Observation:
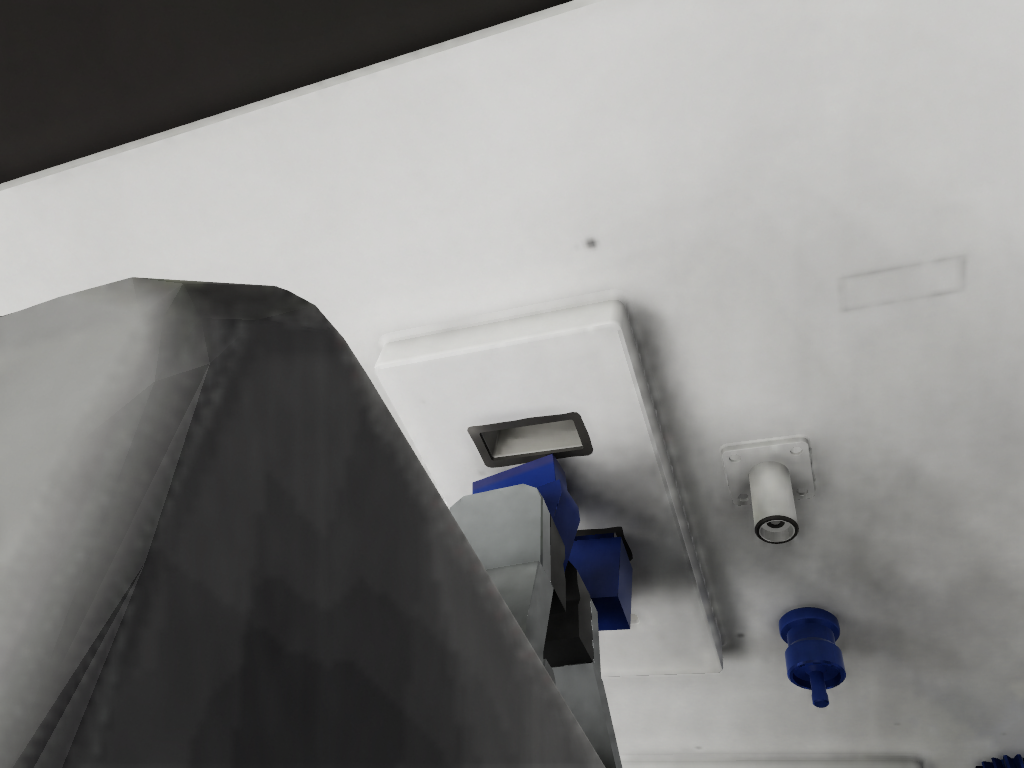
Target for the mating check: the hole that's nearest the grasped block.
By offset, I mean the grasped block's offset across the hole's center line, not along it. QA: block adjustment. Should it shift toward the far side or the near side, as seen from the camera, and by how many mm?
Near side, 8.5 mm
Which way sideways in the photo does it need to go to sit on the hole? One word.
right
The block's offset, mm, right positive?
-1.1 mm
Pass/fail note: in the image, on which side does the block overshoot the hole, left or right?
Left
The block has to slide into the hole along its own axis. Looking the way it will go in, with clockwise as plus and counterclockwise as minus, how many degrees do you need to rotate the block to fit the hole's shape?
+7°
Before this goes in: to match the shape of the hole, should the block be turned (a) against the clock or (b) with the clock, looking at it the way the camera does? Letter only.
b
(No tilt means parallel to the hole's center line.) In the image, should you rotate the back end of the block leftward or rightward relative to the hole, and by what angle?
Leftward, 11°
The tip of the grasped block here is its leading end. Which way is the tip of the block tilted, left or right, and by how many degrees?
Left, 11 degrees
